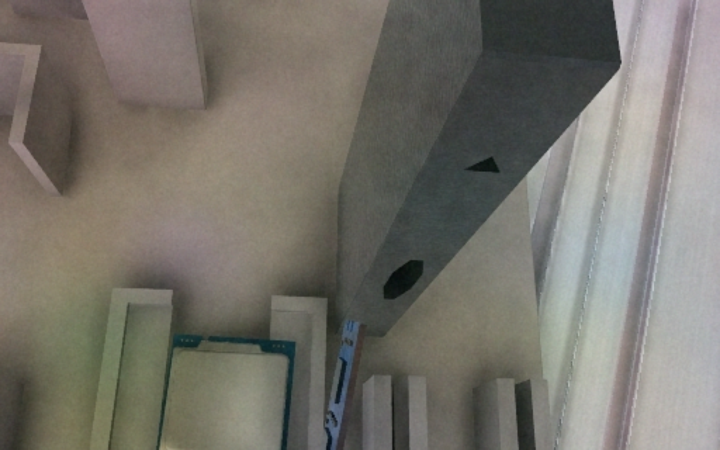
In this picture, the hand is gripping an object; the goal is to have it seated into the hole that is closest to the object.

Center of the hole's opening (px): [401, 281]
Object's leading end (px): [354, 321]
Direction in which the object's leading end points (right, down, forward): [0.19, -0.97, 0.13]
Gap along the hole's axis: 13 mm
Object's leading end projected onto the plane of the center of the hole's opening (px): [355, 264]
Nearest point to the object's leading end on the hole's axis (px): [402, 335]

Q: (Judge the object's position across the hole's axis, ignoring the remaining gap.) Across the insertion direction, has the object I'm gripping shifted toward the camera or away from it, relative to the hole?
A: It has shifted toward the camera.

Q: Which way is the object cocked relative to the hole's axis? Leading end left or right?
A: Right

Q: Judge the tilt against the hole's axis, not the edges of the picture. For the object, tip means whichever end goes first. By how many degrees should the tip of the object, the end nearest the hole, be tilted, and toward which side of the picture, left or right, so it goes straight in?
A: 10.5° to the left

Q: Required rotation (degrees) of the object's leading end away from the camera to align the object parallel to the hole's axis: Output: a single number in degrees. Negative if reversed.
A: +12.4

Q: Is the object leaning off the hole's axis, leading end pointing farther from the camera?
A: No
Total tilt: 16.2°
